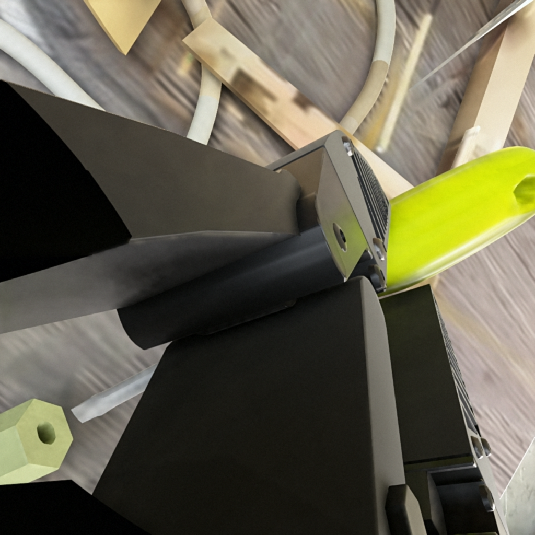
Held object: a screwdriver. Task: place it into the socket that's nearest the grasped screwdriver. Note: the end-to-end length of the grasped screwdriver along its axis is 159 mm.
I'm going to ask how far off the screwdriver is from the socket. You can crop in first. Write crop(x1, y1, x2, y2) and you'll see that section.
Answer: crop(0, 350, 180, 530)
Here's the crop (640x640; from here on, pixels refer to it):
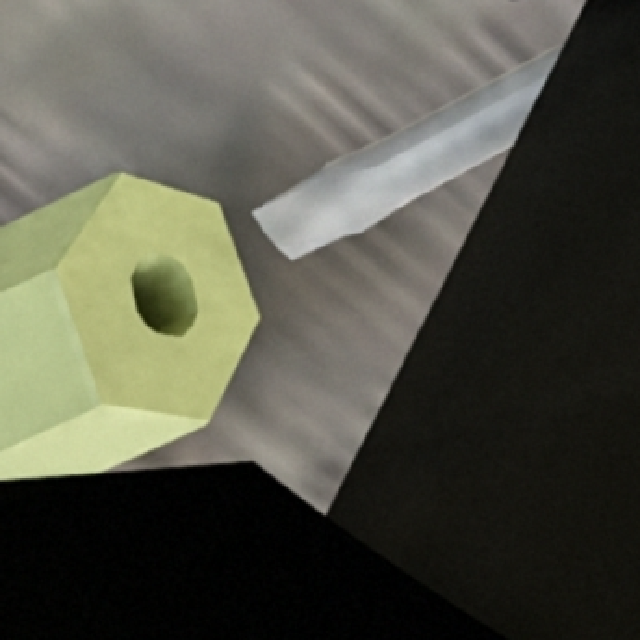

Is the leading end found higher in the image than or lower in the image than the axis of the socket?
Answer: Higher

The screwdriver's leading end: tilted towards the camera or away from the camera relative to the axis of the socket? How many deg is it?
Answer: Towards, 7°

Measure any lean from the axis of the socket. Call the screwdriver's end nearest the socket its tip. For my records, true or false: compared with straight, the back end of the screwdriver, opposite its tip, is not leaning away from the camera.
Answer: False

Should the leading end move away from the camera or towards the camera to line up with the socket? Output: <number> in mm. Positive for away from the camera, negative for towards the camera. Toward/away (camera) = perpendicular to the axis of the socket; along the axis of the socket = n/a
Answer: -3.4

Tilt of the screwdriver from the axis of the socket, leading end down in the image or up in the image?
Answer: Down

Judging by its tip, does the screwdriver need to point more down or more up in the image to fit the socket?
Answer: up

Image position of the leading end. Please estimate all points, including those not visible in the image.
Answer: (271, 236)

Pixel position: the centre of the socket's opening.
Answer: (165, 295)

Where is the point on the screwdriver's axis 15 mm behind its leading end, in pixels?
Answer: (427, 153)

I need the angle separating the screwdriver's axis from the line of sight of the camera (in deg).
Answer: 60°

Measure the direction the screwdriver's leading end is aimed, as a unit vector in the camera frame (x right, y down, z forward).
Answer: [-0.88, 0.47, -0.01]

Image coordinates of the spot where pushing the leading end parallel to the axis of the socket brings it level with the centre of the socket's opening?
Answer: (190, 273)

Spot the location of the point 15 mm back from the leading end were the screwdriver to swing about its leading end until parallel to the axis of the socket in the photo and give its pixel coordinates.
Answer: (421, 167)
